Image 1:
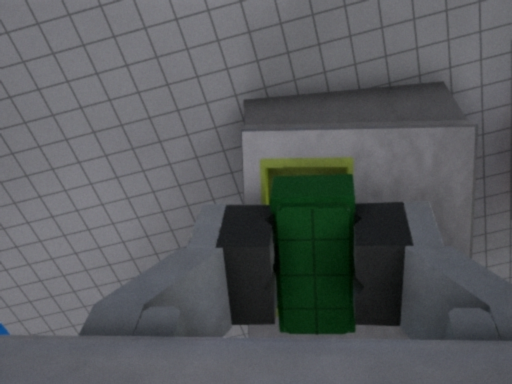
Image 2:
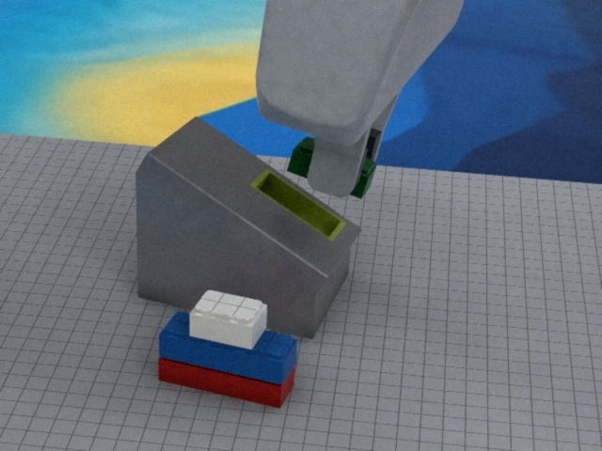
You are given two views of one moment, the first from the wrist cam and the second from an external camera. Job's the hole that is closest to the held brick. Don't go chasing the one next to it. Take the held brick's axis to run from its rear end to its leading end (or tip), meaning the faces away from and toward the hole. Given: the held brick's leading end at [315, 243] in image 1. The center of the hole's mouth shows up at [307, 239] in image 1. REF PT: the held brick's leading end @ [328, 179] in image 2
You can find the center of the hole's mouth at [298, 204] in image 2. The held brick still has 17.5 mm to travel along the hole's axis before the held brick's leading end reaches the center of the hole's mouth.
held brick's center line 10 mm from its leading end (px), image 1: [314, 270]
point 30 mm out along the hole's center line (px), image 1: [305, 285]
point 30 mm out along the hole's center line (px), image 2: [336, 146]
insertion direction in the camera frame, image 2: [-0.49, 0.75, 0.44]
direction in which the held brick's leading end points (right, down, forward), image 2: [-0.27, 0.87, 0.40]
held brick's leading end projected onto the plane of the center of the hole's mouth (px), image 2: [306, 212]
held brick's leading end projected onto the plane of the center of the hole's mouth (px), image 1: [315, 221]
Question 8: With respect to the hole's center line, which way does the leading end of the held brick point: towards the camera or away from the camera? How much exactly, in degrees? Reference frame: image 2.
1° towards
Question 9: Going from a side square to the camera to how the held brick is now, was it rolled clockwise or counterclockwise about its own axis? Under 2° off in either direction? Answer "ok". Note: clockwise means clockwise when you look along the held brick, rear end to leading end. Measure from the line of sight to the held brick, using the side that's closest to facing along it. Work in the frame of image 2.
clockwise
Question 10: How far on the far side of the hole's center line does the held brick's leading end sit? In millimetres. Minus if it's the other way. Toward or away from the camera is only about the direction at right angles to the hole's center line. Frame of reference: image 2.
-2.2
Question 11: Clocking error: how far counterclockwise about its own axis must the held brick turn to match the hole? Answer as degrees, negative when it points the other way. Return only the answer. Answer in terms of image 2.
-1
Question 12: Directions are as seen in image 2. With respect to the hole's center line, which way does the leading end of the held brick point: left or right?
right
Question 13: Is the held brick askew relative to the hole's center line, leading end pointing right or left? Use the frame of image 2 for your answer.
right
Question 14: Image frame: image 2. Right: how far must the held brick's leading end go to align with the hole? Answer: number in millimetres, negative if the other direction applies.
-4.4
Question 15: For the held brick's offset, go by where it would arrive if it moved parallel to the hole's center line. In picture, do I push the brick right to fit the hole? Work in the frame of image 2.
No
